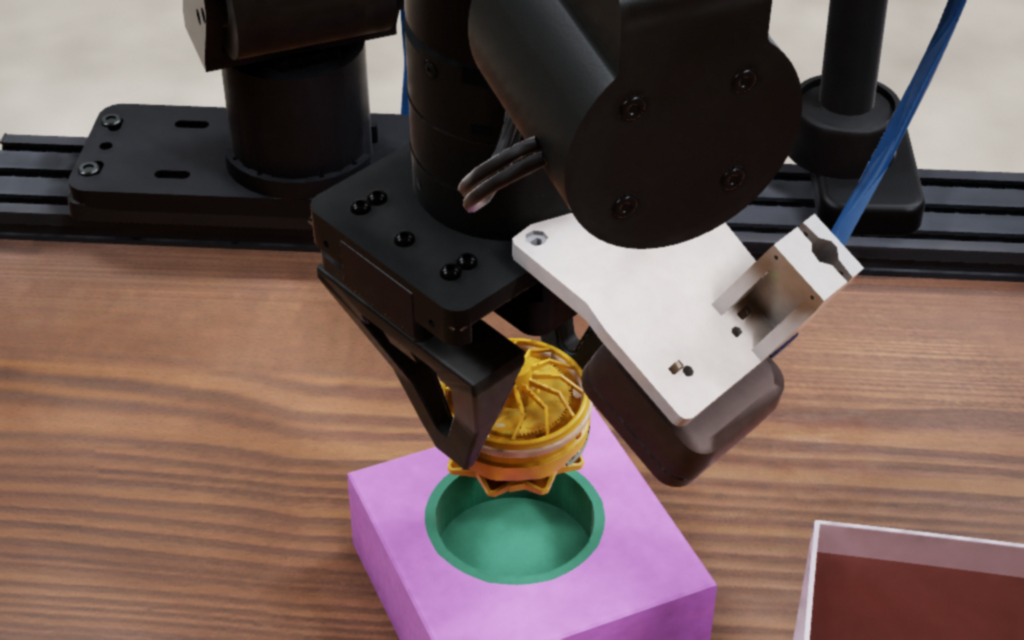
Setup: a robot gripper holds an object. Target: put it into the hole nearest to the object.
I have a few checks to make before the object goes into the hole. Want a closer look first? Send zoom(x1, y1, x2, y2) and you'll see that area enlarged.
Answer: zoom(350, 290, 700, 640)
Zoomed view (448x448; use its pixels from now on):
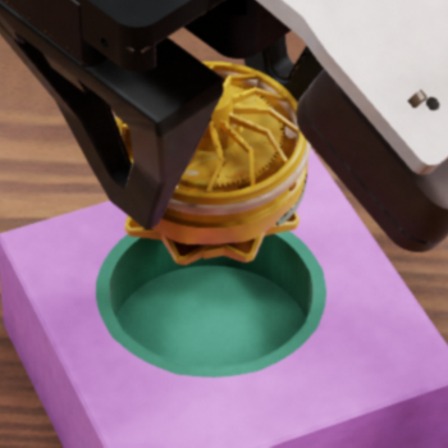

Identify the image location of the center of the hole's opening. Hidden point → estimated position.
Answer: [211, 289]

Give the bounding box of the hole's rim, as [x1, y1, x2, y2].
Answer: [109, 217, 312, 366]

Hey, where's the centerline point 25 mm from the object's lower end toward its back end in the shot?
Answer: [210, 127]

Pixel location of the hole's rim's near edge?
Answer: [210, 367]

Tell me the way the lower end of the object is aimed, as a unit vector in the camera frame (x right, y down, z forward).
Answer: [-0.01, 0.72, 0.69]

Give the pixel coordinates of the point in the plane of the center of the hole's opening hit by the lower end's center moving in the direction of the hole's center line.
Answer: [208, 290]

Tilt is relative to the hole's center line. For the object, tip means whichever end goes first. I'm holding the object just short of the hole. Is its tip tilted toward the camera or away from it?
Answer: Away from the camera.

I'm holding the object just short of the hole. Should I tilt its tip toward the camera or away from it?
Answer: Toward the camera.
